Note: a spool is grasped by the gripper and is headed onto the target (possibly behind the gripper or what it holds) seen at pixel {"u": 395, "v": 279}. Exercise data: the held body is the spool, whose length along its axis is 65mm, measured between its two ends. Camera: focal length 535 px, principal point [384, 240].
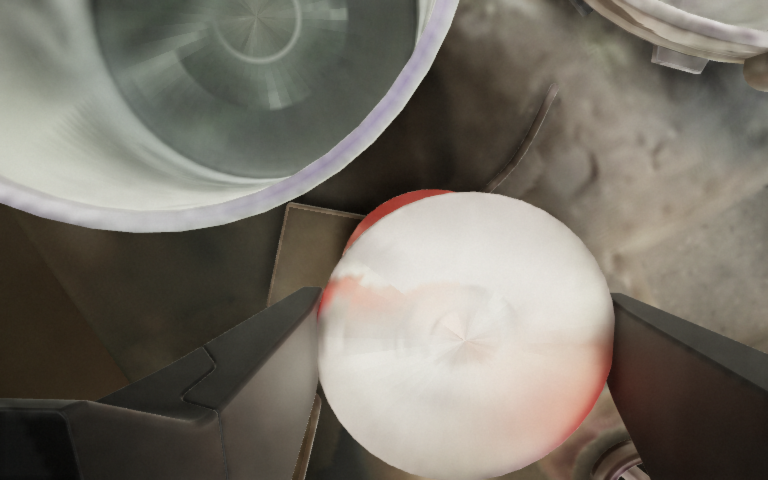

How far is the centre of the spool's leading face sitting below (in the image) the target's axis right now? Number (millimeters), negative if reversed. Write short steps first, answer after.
Leading end at [429, 279], target at [395, 279]
Gap along the axis ≈ 5.4 mm
Pushed straight on, it lands at [427, 275]
Its miss has a component of 3.8 px toward the top of the picture
Scale that way ≈ 3.06 px/mm
Offset = 3.8 / 3.06 = 1.2 mm
Final answer: -1.2

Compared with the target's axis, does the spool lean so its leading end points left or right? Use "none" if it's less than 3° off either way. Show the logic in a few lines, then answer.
Leading end at [429, 279]
50 mm back along its center line: [450, 320]
If it were straight, that would be at [455, 337]
The difference has a component of 5.7 px left
At about 4.64 px/mm, that's 5.7 / 4.64 = 1.2 mm
Its back end leans asin(1.2 / 50) = 1° that way, so its leading end points right
Final answer: none

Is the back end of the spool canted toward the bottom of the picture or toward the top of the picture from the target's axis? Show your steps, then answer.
Leading end at [429, 279]
50 mm back along its center line: [450, 320]
If it were straight, that would be at [455, 337]
The difference has a component of 16.5 px toward the top of the picture
At about 4.44 px/mm, that's 16.5 / 4.44 = 3.7 mm
Its back end leans asin(3.7 / 50) = 4° that way, so its leading end points toward the bottom of the picture
Final answer: Up

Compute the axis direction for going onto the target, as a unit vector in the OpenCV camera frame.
[-0.03, -0.18, 0.98]

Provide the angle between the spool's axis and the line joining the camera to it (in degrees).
11°

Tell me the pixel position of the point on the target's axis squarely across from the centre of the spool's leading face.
[396, 283]
